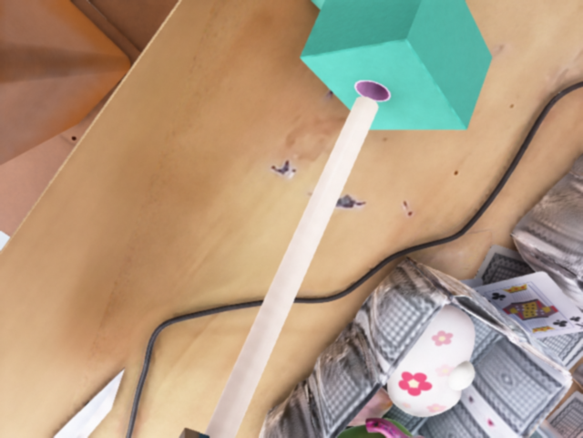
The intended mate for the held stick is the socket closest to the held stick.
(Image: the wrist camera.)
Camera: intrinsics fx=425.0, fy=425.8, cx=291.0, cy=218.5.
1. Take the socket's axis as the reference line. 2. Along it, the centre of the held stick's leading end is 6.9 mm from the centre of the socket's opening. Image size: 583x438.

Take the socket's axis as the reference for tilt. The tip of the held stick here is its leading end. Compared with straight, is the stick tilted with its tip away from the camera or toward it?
It's tilted with its tip away from the camera.
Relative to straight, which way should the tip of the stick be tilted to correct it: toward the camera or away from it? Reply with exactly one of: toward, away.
toward
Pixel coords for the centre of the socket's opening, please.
(372, 91)
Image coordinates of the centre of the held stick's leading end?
(367, 103)
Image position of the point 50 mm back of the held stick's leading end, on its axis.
(326, 201)
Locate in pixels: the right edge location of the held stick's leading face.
(378, 108)
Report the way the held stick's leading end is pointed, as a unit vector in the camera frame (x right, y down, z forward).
[0.39, -0.88, 0.27]
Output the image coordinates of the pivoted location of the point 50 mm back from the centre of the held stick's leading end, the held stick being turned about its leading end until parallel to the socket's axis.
(326, 205)
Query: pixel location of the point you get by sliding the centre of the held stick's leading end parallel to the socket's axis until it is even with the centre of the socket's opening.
(372, 90)
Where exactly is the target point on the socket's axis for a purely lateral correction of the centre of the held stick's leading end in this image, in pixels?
(367, 104)
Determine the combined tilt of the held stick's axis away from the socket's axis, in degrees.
6°
